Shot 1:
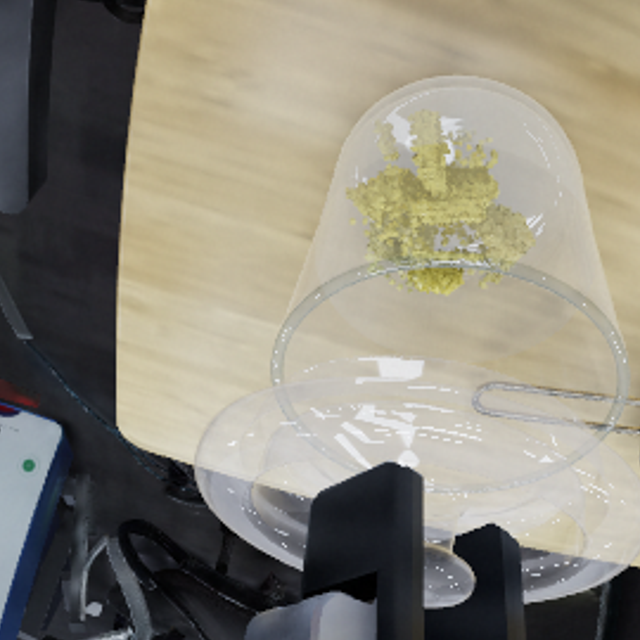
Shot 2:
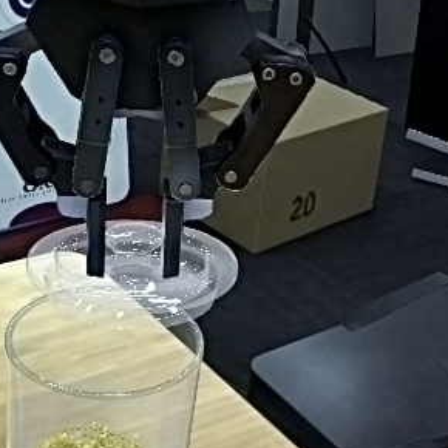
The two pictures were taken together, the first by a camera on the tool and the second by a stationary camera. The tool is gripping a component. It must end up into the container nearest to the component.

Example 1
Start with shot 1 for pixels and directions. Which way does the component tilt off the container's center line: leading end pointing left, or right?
right

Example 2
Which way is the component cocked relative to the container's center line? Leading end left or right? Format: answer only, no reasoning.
right

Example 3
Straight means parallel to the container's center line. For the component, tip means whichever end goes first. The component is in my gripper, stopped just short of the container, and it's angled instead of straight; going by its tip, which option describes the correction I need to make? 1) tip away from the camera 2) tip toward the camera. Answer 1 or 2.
1

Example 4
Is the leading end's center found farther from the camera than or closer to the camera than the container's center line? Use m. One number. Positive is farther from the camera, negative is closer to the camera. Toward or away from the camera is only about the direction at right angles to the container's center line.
-0.010

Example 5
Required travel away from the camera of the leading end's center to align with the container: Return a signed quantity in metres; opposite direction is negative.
0.010
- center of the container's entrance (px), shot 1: (449, 400)
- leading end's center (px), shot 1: (427, 457)
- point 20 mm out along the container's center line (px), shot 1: (445, 470)
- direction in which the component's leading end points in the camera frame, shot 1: [0.14, -0.76, 0.64]
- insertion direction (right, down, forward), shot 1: [0.05, -0.69, 0.72]
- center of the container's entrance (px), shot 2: (105, 336)
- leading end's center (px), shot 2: (131, 294)
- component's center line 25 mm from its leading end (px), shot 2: (133, 239)
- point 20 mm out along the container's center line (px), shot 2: (107, 296)
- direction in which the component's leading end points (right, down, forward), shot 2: [-0.06, 0.96, 0.28]
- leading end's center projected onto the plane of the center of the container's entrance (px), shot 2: (128, 341)
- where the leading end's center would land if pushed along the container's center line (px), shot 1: (433, 372)
